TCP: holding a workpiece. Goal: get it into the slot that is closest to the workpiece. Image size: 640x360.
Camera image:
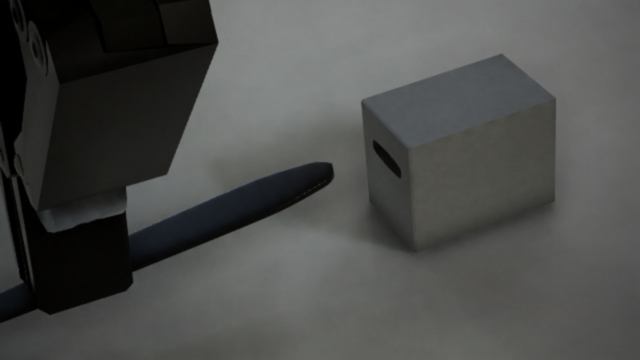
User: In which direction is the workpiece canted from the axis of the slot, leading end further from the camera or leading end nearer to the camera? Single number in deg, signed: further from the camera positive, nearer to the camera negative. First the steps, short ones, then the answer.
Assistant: If it were straight, the workpiece would be seen about 72° from end-on
It's seen about 74° from end-on
Its back end leans 74 - 72 = 2° further from the camera, so its leading end points nearer to the camera
So: -2
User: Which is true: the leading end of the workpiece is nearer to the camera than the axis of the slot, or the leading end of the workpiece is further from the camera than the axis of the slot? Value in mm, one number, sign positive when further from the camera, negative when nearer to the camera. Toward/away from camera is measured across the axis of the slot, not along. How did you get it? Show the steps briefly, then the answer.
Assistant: Leading end at (332, 168), slot at (386, 158)
Gap along the axis ≈ 13.6 mm
Pushed straight in, it lands at (385, 150)
Its miss has a component of 1.2 px nearer to the camera
Scale that way ≈ 1.48 px/mm
Offset = 1.2 / 1.48 = 0.8 mm
So: -0.8
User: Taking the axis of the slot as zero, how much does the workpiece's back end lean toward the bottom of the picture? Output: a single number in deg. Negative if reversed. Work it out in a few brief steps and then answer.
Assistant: Leading end at (332, 168)
50 mm back along its center line: (134, 253)
If it were straight, that would be at (129, 237)
The difference has a component of 16.0 px toward the bottom of the picture
At about 4.5 px/mm, that's 16.0 / 4.5 = 3.6 mm
Its back end leans asin(3.6 / 50) = 4° that way, so its leading end points toward the top of the picture
So: 4
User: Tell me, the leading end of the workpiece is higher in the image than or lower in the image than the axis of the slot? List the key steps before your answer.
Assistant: Leading end at (332, 168), slot at (386, 158)
Gap along the axis ≈ 13.6 mm
Pushed straight in, it lands at (385, 150)
Its miss has a component of 8.9 px toward the top of the picture
Scale that way ≈ 4.26 px/mm
Offset = 8.9 / 4.26 = 2.1 mm
So: Higher
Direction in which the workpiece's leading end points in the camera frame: [0.89, -0.38, 0.26]
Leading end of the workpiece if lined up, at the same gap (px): (334, 176)
